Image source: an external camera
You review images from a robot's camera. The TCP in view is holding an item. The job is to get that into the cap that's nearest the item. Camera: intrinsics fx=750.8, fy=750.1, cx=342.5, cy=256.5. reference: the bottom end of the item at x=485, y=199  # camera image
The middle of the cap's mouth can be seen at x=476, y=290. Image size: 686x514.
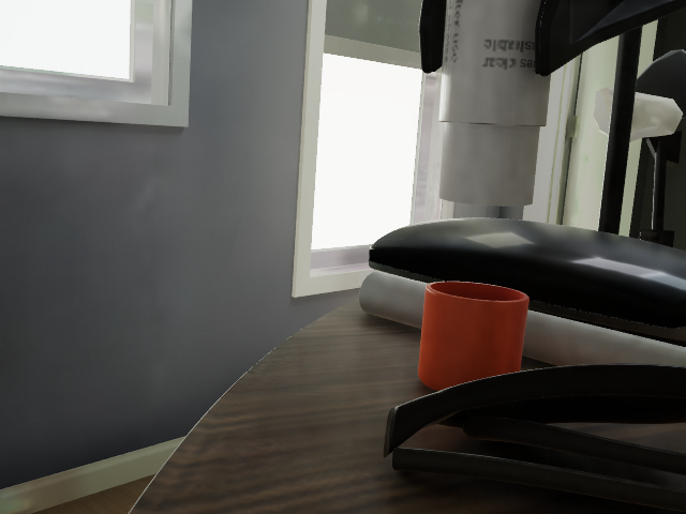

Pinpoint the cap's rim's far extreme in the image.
x=477, y=283
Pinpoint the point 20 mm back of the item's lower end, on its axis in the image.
x=491, y=120
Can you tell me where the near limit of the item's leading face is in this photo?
x=484, y=205
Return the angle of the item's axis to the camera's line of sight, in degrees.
83.6
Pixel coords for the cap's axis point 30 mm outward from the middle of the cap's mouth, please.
x=489, y=174
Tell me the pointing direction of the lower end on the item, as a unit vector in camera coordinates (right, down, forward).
[-0.04, 0.98, 0.20]
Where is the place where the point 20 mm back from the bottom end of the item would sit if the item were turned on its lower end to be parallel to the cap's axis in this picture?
x=493, y=120
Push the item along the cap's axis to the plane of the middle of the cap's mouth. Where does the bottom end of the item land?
x=475, y=290
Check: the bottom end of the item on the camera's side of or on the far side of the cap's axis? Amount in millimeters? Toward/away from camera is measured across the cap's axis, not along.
0 mm
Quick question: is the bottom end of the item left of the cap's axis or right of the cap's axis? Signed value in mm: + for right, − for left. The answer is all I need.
0
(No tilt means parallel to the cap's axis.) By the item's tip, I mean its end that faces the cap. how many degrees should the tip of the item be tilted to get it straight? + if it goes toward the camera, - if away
+3.5°
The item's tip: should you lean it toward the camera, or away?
toward
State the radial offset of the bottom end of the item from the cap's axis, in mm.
0
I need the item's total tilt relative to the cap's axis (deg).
3.8
